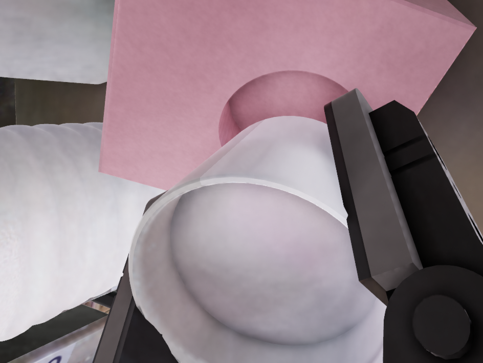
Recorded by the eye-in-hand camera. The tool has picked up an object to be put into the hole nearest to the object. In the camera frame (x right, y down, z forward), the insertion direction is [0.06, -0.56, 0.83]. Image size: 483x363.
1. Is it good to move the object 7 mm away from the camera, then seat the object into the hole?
No. Tilt the object's rear end 10° right and 16° away from the camera, pivoting on its leading end. Then make that move, and push it straight in.
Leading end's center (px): (294, 192)
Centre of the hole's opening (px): (291, 136)
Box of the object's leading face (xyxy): [218, 114, 378, 261]
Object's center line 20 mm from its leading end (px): (275, 243)
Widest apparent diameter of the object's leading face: 164 px
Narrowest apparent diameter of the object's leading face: 143 px
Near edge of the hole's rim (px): (292, 70)
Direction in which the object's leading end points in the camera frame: [0.24, -0.30, 0.92]
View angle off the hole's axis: 37°
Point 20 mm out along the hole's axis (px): (290, 180)
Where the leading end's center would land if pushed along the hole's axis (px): (294, 119)
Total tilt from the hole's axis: 19°
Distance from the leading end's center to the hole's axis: 7 mm
